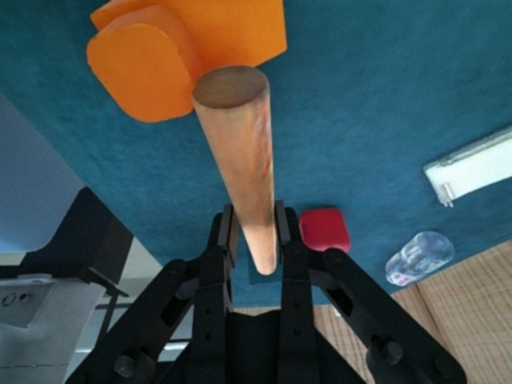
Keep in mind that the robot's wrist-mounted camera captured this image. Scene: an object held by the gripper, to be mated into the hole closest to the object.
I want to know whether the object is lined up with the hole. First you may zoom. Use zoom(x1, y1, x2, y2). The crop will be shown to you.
zoom(210, 220, 310, 320)
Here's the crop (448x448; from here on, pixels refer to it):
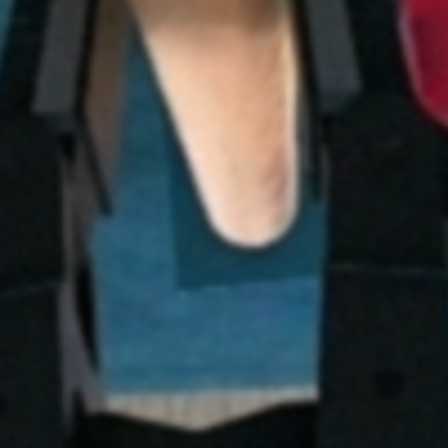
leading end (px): (251, 198)
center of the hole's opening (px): (249, 191)
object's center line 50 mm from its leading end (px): (240, 147)
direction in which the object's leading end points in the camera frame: [0.09, 0.52, 0.85]
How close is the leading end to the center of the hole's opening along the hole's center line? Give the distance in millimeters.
Unclear when looking along the axis: about 0 to 31 mm. A look from the side would help.
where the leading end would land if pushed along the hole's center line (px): (252, 201)
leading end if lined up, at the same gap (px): (248, 187)
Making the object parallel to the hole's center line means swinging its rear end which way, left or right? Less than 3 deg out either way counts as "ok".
ok
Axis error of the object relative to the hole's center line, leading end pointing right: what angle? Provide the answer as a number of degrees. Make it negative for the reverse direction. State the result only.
2
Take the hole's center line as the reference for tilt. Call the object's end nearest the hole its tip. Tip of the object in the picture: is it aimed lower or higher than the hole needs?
lower
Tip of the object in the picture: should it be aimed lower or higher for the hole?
higher
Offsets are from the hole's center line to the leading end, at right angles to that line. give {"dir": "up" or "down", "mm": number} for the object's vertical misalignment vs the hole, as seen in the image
{"dir": "down", "mm": 3.0}
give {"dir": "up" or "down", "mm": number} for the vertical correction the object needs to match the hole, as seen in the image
{"dir": "up", "mm": 3.0}
